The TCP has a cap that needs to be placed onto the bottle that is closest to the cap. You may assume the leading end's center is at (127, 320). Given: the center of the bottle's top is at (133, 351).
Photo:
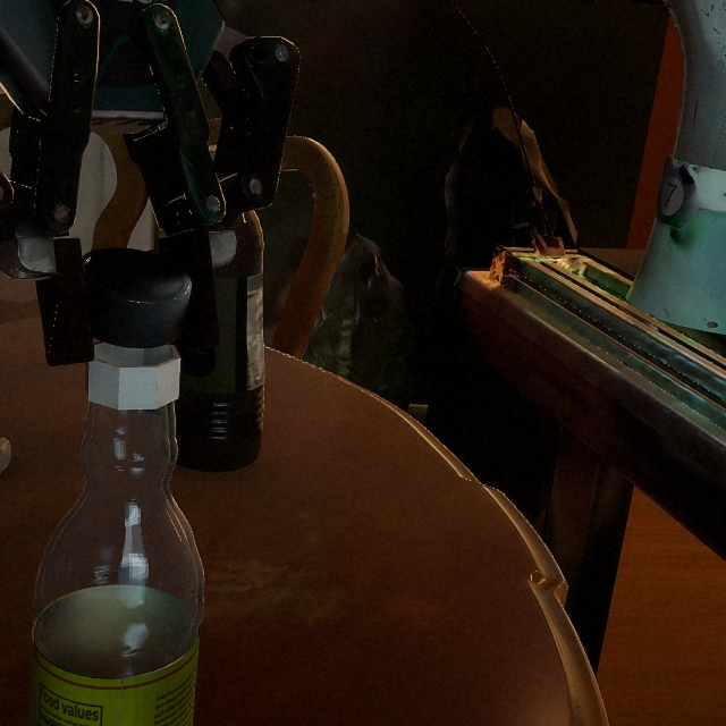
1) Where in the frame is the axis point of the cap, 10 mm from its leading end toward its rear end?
(131, 293)
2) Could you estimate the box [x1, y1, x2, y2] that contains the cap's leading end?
[70, 293, 182, 349]
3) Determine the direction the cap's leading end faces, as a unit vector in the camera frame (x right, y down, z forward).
[-0.25, 0.84, 0.48]
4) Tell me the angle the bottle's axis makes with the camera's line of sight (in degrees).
71 degrees
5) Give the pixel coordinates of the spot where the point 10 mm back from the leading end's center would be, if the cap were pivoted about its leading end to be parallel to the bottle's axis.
(128, 290)
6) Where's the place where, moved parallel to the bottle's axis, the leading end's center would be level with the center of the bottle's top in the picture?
(126, 343)
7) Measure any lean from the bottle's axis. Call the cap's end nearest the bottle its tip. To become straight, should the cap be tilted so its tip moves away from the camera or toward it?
It should be tilted so its tip moves toward the camera.
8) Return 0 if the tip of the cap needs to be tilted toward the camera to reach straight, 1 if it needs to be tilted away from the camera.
0
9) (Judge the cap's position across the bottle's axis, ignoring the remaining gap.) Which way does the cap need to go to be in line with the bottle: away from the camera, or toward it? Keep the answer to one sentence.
It needs to go toward the camera.
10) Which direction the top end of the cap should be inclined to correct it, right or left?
It should be inclined to the left.
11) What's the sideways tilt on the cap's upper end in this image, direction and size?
Right, 6°
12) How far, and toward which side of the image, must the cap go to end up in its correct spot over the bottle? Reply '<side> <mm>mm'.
right 2.4mm
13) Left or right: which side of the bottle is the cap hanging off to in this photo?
left
